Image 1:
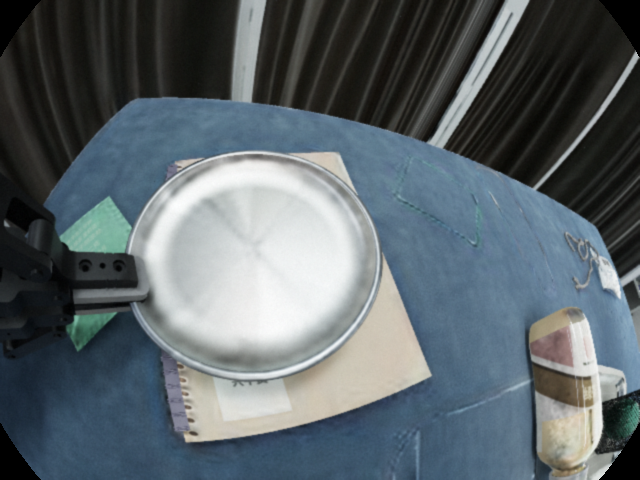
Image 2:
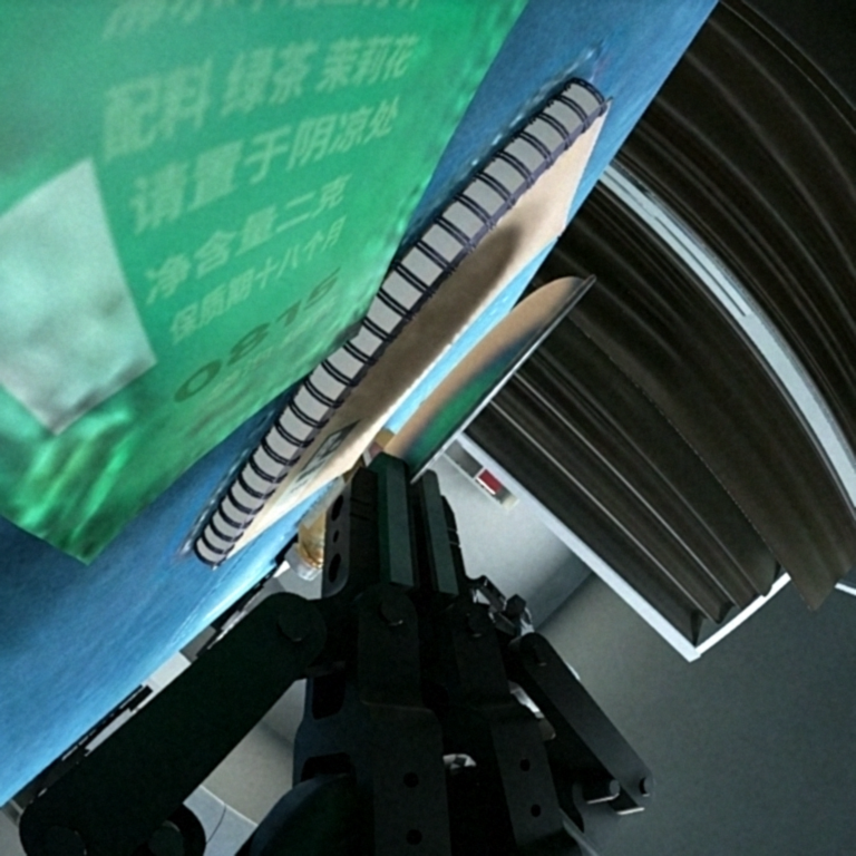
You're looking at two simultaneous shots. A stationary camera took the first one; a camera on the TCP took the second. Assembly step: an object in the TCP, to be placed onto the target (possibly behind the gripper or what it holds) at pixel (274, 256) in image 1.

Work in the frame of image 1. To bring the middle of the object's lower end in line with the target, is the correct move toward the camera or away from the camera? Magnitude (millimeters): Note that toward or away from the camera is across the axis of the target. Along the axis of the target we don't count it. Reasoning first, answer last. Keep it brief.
Image 1: leading end at (253,248), target at (274,256)
Image 2: leading end at (446,395), target at (423,353)
Let g be the gap along the axis, d the offset away from image 1's camera, and s the offset to the right in image 1
s ≈ -12.5 mm
In image 1 it looks 2.4 mm out along the axis: 0.49 g + 0.87 d + 0.07 s = 2.4
In image 2 it looks 17.6 mm out along the axis: 0.99 g + 0.01 d + 0.13 s = 17.6
Solving: g = 19.5 mm, d = -7.2 mm
So: 7.2 mm away

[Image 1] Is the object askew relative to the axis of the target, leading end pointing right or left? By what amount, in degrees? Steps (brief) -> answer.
Leading end at (253,248)
10 mm back along its center line: (252,238)
If it were straight, that would be at (253,238)
The difference has a component of 1.1 px left
At about 1.95 px/mm, that's 1.1 / 1.95 = 0.6 mm
Its tail end leans asin(0.6 / 10) = 3° that way, so its leading end points right
So: 3° right

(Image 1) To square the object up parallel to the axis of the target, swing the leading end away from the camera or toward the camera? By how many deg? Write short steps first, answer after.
Leading end at (253,248)
10 mm back along its center line: (252,238)
If it were straight, that would be at (253,238)
The difference has a component of 0.1 px away from the camera
At about 1.65 px/mm, that's 0.1 / 1.65 = 0.1 mm
Its tail end leans asin(0.1 / 10) = 1° that way, so its leading end points toward the camera
So: 1° away
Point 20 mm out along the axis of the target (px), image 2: (458,385)
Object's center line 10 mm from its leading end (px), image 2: (465,412)
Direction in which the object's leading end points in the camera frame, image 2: [-0.74, -0.67, 0.06]
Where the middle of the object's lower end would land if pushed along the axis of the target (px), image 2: (409,362)
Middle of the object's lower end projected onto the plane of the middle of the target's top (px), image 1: (253,264)

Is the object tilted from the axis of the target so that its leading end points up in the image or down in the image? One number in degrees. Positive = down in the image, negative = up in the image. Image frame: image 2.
1

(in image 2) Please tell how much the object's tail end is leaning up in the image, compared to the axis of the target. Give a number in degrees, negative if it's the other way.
1

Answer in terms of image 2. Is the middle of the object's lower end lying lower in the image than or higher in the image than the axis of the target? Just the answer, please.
Lower

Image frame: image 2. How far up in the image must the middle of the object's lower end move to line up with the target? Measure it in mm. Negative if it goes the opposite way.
6.5
